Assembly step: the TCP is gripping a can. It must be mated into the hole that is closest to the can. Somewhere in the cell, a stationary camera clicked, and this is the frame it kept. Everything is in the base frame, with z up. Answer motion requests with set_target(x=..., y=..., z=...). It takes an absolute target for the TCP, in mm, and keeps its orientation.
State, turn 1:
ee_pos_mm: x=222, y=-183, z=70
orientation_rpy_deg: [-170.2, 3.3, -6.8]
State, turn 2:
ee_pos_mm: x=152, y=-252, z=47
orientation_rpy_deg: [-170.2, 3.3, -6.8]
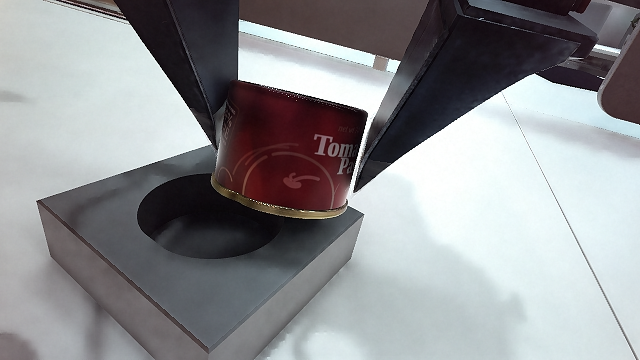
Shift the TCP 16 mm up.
set_target(x=152, y=-252, z=63)
